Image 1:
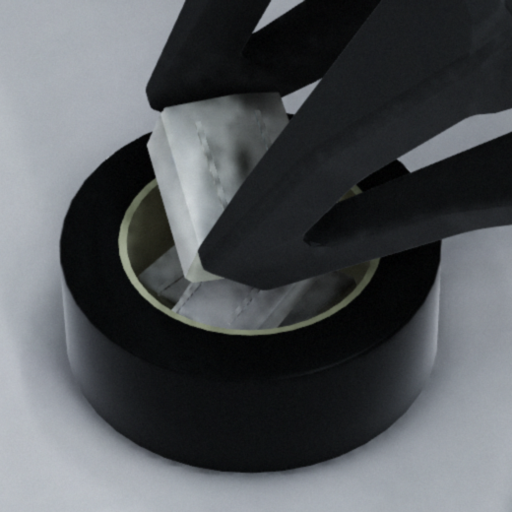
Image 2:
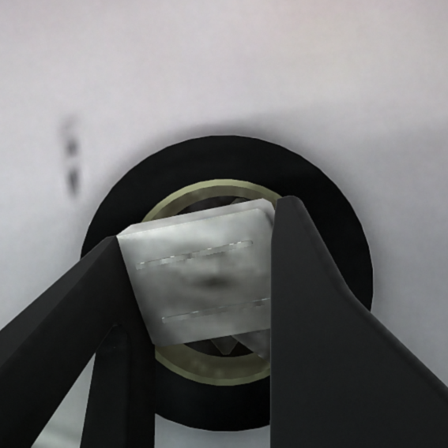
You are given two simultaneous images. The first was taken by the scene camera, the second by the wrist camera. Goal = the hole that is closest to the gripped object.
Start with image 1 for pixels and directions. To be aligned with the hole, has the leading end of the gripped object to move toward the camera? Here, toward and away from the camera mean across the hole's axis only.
no
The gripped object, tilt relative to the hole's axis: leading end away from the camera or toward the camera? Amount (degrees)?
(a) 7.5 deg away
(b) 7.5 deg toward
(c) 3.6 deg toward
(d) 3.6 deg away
a
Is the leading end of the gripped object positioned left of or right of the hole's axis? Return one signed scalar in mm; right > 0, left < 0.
-3.8
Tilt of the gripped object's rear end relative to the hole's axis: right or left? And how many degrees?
right, 17.2 deg
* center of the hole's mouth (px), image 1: (250, 238)
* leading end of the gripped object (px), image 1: (224, 200)
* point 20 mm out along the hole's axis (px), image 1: (249, 141)
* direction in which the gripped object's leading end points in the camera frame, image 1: [-0.31, 0.57, 0.76]
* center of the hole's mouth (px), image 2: (224, 281)
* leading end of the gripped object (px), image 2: (219, 262)
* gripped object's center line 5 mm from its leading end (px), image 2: (214, 272)
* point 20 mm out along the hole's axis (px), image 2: (219, 289)
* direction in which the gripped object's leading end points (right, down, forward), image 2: [0.17, -0.24, 0.95]
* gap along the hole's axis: 8.7 mm
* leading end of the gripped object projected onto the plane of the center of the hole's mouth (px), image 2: (221, 261)
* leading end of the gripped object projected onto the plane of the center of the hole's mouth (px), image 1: (225, 242)
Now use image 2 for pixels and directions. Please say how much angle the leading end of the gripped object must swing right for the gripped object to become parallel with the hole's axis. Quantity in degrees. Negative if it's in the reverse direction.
-8.0
